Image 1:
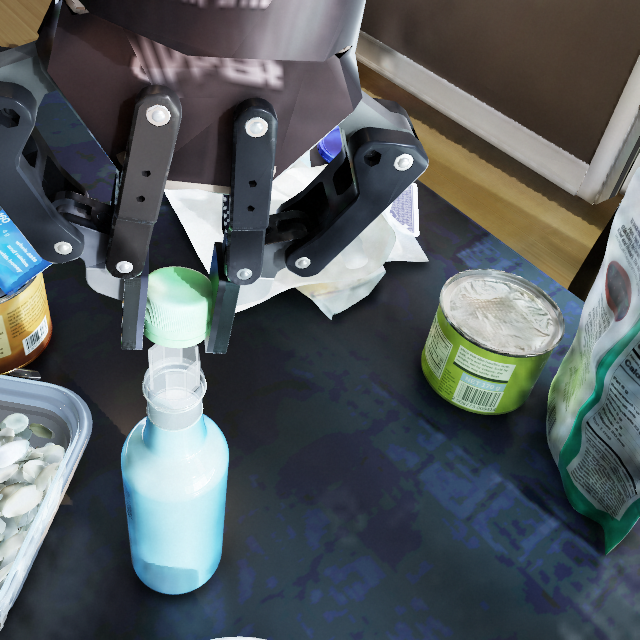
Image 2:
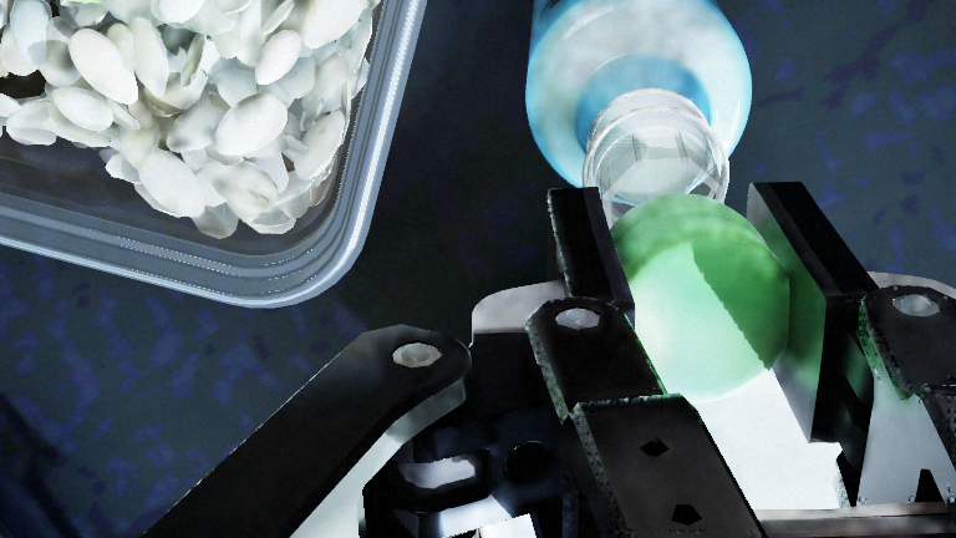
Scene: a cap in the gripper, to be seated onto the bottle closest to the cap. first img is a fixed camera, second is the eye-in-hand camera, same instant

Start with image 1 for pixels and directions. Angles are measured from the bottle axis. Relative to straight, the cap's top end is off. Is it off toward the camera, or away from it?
away

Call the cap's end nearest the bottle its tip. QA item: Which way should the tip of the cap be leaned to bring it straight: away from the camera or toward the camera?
The tip should be leaned 6° away from the camera.

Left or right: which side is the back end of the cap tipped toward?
Right

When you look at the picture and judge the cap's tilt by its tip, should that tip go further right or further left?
The tip should go further right.

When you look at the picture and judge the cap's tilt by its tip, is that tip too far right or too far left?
The tip is too far left.

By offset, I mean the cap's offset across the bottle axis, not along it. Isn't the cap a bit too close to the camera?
Yes

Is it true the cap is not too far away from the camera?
Yes
